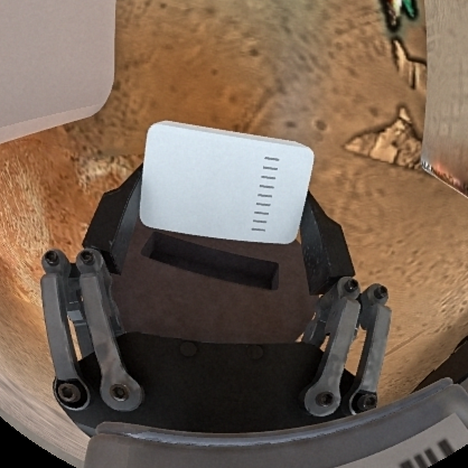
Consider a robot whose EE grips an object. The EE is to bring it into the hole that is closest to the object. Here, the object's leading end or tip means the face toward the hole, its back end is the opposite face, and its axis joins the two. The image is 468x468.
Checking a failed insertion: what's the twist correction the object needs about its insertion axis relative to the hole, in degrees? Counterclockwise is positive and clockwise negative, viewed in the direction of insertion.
-10.7°

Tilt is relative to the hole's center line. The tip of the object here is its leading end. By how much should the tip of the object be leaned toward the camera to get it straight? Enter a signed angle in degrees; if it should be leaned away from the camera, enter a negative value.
-14.9°

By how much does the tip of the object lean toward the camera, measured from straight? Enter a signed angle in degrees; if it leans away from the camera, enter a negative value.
14.9°

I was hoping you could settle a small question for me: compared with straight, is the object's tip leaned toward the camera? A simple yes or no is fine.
Yes

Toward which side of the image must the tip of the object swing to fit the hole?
Left

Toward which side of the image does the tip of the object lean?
Right

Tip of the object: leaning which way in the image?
Right
